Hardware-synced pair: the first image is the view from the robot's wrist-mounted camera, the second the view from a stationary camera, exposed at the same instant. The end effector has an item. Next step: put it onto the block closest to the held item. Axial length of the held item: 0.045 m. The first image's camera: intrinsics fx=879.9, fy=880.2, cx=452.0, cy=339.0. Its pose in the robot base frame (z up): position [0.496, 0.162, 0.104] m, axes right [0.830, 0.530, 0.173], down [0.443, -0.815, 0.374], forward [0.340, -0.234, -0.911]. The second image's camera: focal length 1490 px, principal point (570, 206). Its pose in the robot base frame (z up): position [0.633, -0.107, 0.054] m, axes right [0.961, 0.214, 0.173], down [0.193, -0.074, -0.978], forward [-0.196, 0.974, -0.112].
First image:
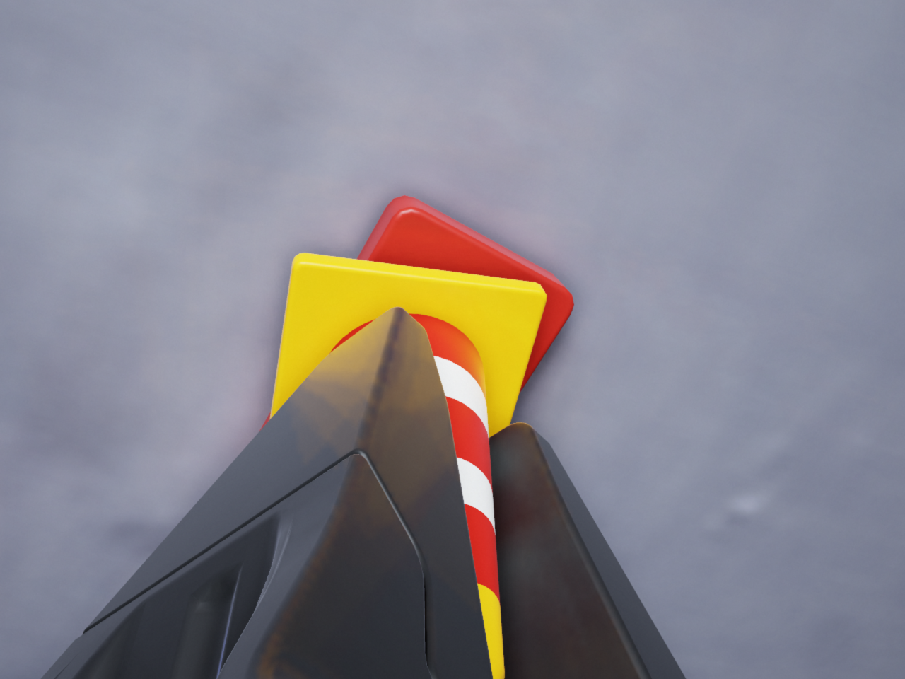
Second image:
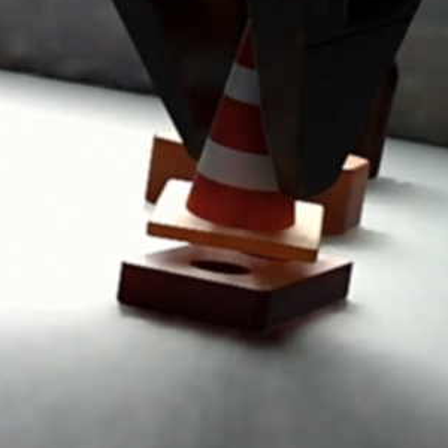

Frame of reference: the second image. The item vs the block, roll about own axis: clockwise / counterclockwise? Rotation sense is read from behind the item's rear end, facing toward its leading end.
counterclockwise

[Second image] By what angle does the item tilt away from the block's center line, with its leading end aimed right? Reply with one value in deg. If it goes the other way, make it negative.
-1

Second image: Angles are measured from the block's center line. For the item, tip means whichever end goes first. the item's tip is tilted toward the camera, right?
no

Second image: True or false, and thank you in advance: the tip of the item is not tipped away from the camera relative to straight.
False

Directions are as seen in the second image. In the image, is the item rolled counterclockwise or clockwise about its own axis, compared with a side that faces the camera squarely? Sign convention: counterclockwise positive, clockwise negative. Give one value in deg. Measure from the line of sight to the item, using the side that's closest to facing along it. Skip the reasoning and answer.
-2

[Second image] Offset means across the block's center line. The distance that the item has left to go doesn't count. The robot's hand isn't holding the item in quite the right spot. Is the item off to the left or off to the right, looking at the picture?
It's off to the left.

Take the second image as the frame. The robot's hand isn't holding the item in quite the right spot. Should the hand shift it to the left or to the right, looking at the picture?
It should shift it to the right.

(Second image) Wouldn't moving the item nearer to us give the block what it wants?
Yes

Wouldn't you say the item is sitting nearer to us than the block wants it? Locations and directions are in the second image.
No
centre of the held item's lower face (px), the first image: (399, 375)
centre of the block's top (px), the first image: (405, 399)
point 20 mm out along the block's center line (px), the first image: (429, 484)
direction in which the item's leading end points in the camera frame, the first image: [-0.17, -0.49, 0.85]
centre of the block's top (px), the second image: (245, 260)
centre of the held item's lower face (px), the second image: (238, 227)
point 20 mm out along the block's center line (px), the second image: (262, 144)
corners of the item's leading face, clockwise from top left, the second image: (166, 192), (322, 219), (316, 265), (143, 236)
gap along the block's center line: 4.6 mm
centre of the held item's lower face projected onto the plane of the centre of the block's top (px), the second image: (234, 253)
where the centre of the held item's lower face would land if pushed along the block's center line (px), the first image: (395, 359)
